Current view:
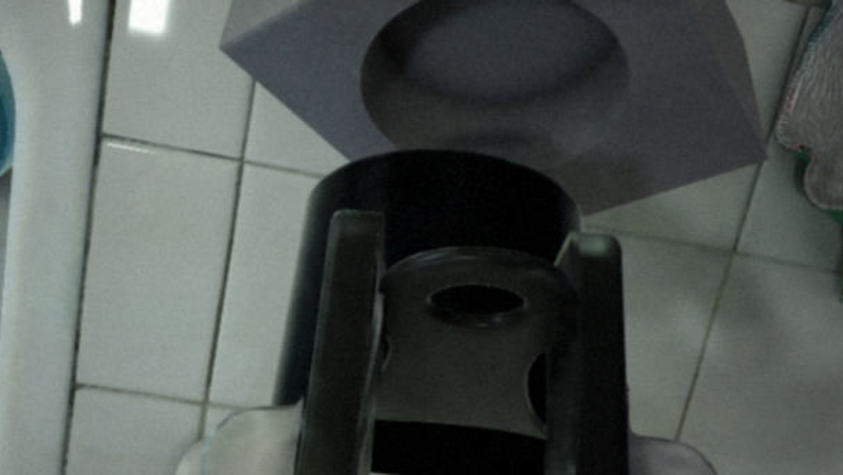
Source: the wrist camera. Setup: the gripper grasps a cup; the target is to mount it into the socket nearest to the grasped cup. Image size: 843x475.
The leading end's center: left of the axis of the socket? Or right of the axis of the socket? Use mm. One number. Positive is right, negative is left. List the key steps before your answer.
Leading end at [444, 214], socket at [493, 94]
Gap along the axis ≈ 38.2 mm
Pushed straight in, it lands at [451, 105]
Its miss has a component of 41.4 px left
Scale that way ≈ 3.56 px/mm
Offset = 41.4 / 3.56 = 11.6 mm
Final answer: -11.6
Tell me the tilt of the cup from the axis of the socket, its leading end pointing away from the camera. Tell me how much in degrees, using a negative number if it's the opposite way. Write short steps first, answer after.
If it were straight, the cup would be seen about 55° from end-on
It's seen about 63° from end-on
Its tail end leans 63 - 55 = 8° away from the camera, so its leading end points toward the camera
Final answer: -8
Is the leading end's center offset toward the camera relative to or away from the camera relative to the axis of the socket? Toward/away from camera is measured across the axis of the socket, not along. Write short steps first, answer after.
Leading end at [444, 214], socket at [493, 94]
Gap along the axis ≈ 38.2 mm
Pushed straight in, it lands at [451, 105]
Its miss has a component of 12.9 px away from the camera
Scale that way ≈ 2.49 px/mm
Offset = 12.9 / 2.49 = 5.2 mm
Final answer: Away
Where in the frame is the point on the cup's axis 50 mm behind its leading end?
[431, 406]
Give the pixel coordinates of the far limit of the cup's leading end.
[444, 267]
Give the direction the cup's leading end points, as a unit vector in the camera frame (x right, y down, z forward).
[0.07, -0.91, 0.41]
